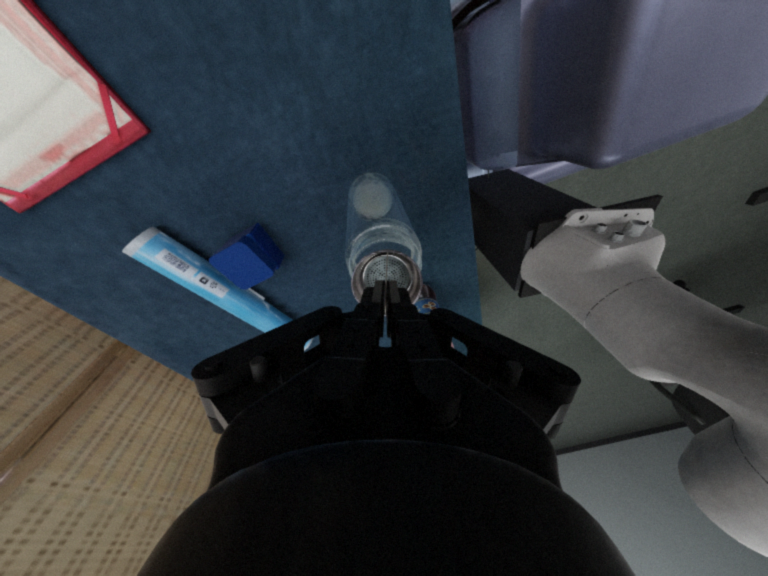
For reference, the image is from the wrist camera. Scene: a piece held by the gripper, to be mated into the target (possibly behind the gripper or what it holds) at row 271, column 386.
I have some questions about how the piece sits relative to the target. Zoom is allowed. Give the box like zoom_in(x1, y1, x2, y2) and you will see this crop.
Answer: zoom_in(320, 190, 450, 320)
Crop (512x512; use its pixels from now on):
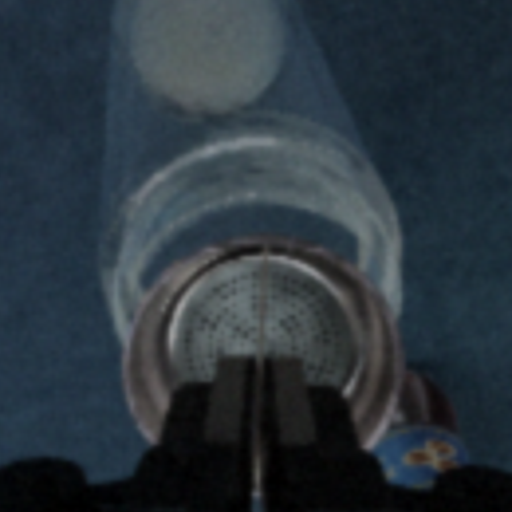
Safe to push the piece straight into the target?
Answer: No. Swing the piece's back end 3° right and 17° farther from the camera, pivoting on its leading end. Then push it straight in.
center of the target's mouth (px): [261, 320]
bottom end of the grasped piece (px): [262, 346]
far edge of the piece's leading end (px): [280, 443]
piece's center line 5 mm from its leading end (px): [262, 355]
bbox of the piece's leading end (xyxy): [152, 239, 371, 445]
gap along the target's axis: 9.1 mm
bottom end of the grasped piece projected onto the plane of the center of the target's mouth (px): [257, 320]
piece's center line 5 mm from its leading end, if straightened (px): [265, 362]
